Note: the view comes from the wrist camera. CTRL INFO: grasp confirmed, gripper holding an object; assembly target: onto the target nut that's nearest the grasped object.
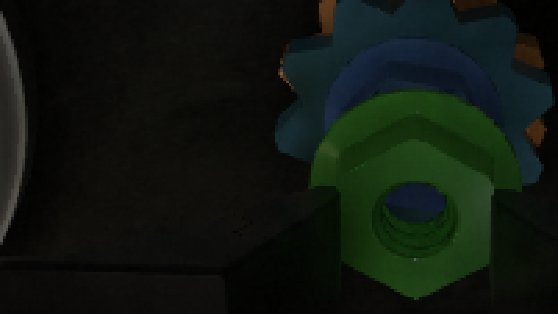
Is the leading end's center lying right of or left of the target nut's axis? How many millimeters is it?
Right, 0.2 mm
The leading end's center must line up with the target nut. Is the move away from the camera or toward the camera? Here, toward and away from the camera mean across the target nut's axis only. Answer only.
Away
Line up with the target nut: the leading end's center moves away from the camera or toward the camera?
Away
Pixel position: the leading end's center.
[415, 185]
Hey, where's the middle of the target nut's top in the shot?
[413, 147]
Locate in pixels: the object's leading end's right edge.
[521, 185]
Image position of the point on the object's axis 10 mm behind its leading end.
[414, 213]
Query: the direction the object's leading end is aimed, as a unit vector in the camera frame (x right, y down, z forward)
[0.09, -0.27, 0.96]
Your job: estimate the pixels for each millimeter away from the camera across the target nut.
5.2
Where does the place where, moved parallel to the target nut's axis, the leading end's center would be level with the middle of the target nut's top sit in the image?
[414, 132]
